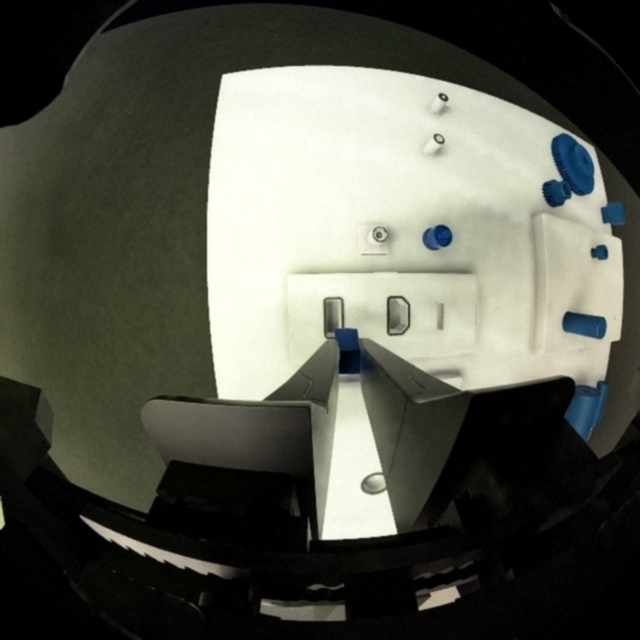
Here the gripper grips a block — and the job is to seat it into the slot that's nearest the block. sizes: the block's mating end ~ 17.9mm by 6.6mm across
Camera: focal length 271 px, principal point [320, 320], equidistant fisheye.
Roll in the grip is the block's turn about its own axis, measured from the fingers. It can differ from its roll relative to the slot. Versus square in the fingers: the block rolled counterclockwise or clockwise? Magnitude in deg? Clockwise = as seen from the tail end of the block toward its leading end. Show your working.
Across its leading end, its midline runs from [337, 346] to [351, 346]
Square in the fingers, that would run from [337, 346] to [351, 346]
So it's rolled about 0°
=> 0°

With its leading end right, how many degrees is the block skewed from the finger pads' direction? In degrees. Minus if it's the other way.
0

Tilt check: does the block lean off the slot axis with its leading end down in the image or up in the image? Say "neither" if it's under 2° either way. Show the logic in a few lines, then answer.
Leading end at [344, 346]
20 mm back along its center line: [347, 358]
If it were straight, that would be at [350, 357]
The difference has a component of 0.8 px down in the image
At about 2.4 px/mm, that's 0.8 / 2.4 = 0.3 mm
Its tail end leans asin(0.3 / 20) = 1° that way, so its leading end points up in the image
=> neither

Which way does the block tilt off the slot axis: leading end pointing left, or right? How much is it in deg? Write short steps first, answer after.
Leading end at [344, 346]
20 mm back along its center line: [347, 358]
If it were straight, that would be at [350, 357]
The difference has a component of 2.3 px left
At about 2.46 px/mm, that's 2.3 / 2.46 = 0.9 mm
Its tail end leans asin(0.9 / 20) = 3° that way, so its leading end points right
=> right, 3°

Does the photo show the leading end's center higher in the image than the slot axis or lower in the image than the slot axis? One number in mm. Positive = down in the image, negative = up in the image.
11.0

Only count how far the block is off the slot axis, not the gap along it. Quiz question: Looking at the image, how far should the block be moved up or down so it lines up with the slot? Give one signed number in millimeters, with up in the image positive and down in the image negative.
+11.0 mm
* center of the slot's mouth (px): [333, 318]
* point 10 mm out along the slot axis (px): [335, 320]
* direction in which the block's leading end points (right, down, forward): [0.02, -0.14, 0.99]

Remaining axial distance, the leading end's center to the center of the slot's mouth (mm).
Unclear from nearly end-on: probably 12 to 28 mm. A side view would help.
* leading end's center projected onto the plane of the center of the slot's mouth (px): [339, 338]
